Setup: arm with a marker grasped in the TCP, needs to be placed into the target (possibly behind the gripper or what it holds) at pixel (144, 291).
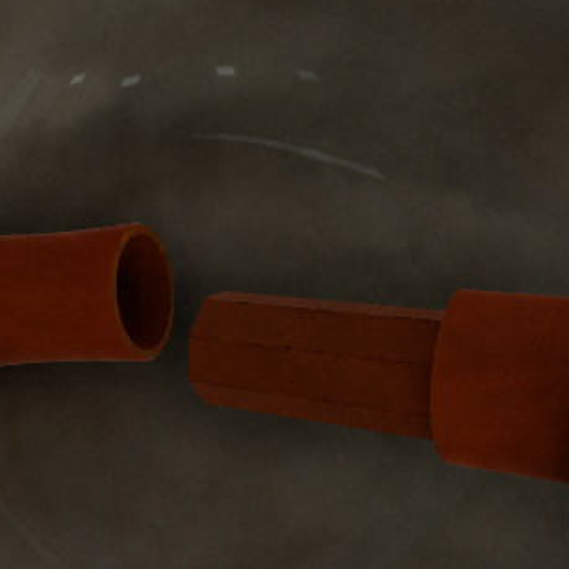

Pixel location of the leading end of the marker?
(214, 347)

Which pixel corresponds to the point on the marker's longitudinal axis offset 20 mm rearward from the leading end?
(386, 368)

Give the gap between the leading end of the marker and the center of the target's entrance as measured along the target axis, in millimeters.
10.5

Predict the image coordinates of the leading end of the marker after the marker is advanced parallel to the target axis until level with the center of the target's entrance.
(135, 349)

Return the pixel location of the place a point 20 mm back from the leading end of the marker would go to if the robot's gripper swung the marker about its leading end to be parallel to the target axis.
(389, 342)

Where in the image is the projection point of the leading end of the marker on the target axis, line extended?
(222, 286)

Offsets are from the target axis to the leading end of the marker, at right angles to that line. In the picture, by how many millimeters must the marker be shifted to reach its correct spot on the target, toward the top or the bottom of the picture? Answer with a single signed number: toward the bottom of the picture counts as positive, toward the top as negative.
-7.1 mm

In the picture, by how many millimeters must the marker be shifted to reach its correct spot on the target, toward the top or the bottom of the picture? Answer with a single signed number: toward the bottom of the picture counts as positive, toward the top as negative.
-7.1 mm

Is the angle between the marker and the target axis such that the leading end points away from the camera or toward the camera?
Away

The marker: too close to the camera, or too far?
Too close
